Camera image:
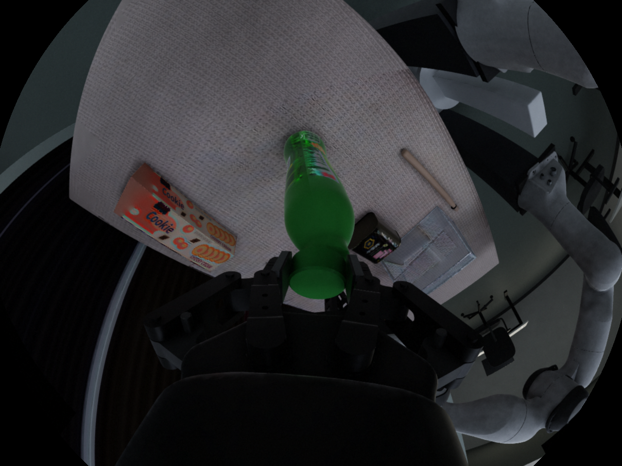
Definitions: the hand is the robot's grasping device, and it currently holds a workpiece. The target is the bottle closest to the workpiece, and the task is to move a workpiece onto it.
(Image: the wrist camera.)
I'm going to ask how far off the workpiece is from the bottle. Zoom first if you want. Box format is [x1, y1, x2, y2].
[250, 190, 380, 320]
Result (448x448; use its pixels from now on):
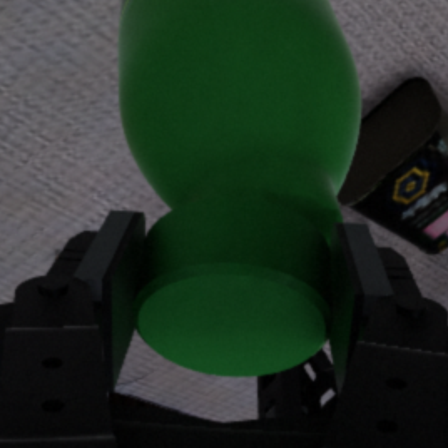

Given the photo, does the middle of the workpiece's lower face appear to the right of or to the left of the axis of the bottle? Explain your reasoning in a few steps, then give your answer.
Leading end at [236, 261], bottle at [271, 249]
Gap along the axis ≈ 5.6 mm
Pushed straight on, it lands at [232, 241]
Its miss has a component of 36.8 px left
Scale that way ≈ 4.58 px/mm
Offset = 36.8 / 4.58 = 8.0 mm
Answer: Left

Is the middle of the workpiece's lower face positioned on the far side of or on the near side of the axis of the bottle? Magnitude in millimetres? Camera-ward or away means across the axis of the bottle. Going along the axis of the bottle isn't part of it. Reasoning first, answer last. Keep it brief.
Leading end at [236, 261], bottle at [271, 249]
Gap along the axis ≈ 5.6 mm
Pushed straight on, it lands at [232, 241]
Its miss has a component of 15.2 px to the near side
Scale that way ≈ 2.94 px/mm
Offset = 15.2 / 2.94 = 5.2 mm
Answer: 5.2 mm to the near side

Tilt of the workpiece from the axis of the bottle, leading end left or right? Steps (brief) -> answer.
Leading end at [236, 261]
10 mm back along its center line: [233, 300]
If it were straight, that would be at [242, 299]
The difference has a component of 8.9 px left
At about 4.94 px/mm, that's 8.9 / 4.94 = 1.8 mm
Its tail end leans asin(1.8 / 10) = 10° that way, so its leading end points right
Answer: Right

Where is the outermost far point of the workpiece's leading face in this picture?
[247, 314]

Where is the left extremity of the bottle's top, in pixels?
[197, 263]

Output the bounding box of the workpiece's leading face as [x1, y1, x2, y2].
[142, 197, 330, 314]

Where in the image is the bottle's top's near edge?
[263, 198]

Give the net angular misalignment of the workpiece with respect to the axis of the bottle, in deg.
10
